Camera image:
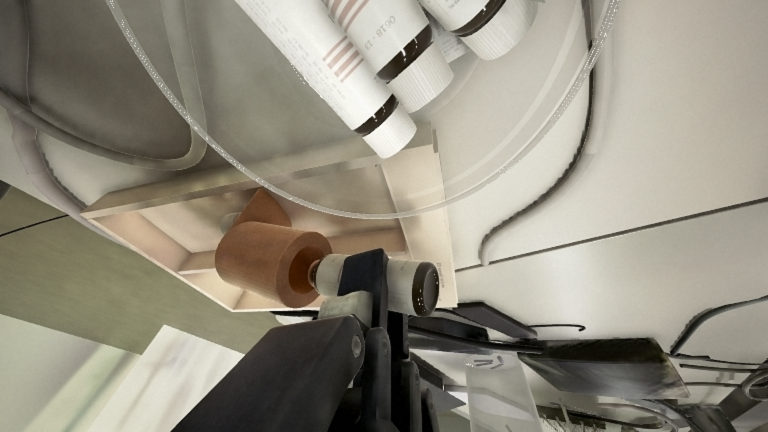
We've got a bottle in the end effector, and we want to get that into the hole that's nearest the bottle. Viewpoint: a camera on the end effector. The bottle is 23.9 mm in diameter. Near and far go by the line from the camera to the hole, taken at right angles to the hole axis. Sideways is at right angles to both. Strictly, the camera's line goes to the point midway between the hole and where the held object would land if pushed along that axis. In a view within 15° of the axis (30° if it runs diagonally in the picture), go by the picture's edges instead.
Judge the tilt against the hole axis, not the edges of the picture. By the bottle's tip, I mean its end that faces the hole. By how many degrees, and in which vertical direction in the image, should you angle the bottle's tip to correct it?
5° up

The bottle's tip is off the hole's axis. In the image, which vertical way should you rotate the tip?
Up

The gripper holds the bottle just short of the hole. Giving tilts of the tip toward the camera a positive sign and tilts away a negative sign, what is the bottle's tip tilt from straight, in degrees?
-6°

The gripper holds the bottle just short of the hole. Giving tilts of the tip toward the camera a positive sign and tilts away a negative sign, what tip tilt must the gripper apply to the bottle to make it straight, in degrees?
+6°

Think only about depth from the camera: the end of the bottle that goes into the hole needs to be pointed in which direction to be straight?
Toward the camera
